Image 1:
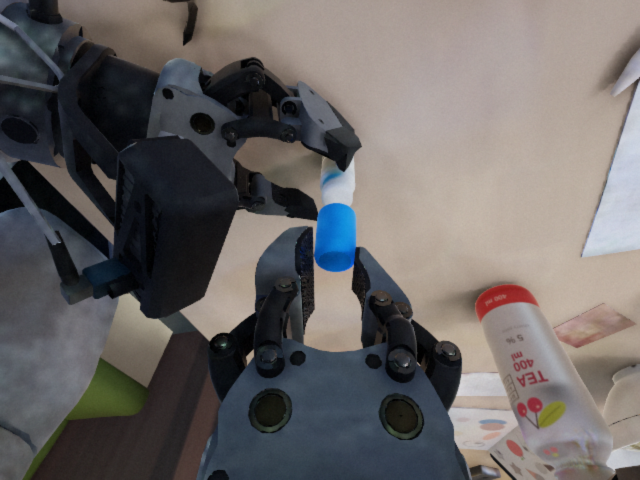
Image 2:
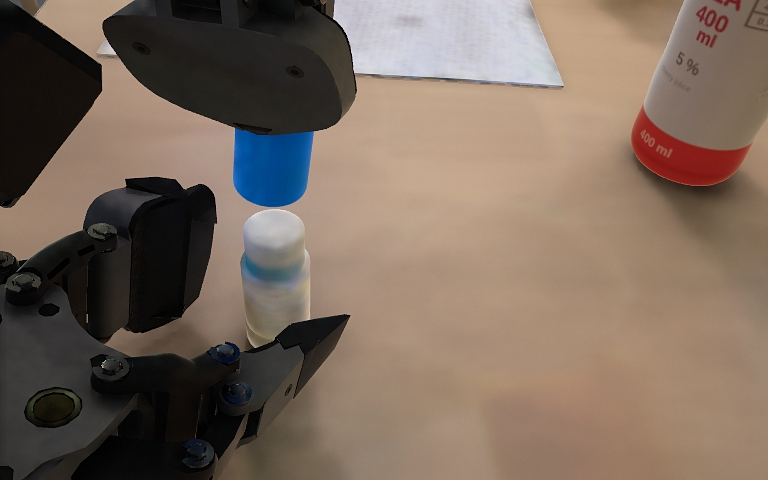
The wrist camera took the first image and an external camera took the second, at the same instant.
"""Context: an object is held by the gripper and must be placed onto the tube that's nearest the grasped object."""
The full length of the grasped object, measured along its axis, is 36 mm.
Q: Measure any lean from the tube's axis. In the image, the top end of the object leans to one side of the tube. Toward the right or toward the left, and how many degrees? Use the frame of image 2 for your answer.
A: Toward the right, 6°

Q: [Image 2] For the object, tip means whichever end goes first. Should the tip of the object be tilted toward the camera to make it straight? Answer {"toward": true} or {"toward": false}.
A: {"toward": true}

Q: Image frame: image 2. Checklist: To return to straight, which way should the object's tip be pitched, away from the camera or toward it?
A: The tip should be pitched 3° toward the camera.
